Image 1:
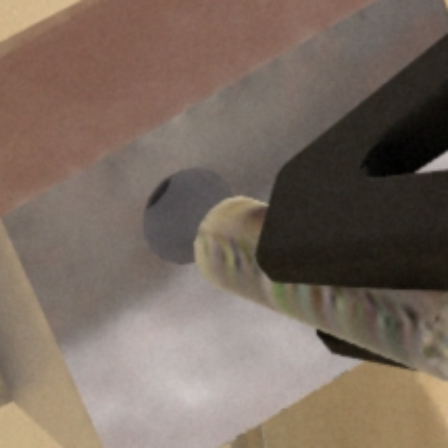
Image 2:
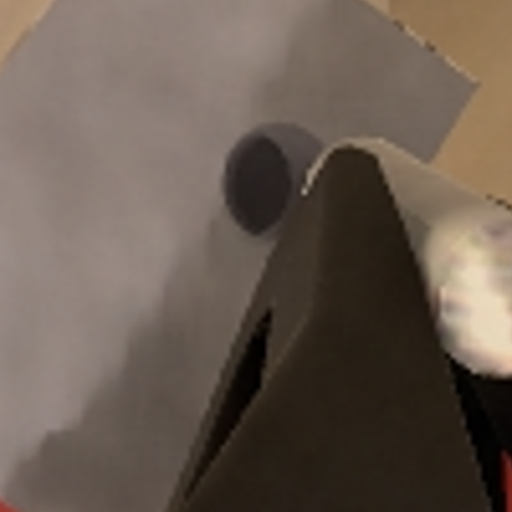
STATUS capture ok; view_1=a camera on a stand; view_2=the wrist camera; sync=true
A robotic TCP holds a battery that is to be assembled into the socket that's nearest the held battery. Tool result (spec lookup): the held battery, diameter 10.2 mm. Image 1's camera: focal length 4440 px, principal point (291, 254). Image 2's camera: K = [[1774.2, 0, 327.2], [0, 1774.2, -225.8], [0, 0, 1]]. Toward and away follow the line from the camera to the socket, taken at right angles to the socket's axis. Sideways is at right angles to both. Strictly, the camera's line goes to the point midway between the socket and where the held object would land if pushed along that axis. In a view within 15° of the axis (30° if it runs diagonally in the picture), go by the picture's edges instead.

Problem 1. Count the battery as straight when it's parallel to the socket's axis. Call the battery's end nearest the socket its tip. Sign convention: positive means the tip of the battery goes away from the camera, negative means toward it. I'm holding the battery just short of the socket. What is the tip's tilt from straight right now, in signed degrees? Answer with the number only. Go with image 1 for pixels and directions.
-3
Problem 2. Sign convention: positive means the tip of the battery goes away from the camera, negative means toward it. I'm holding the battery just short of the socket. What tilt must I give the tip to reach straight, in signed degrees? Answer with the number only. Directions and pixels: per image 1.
3
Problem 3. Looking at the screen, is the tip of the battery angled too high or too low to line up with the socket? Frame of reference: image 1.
Too low
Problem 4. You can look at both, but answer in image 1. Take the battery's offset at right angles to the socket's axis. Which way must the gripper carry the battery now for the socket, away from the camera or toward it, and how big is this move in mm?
Away from the camera, 3.5 mm.
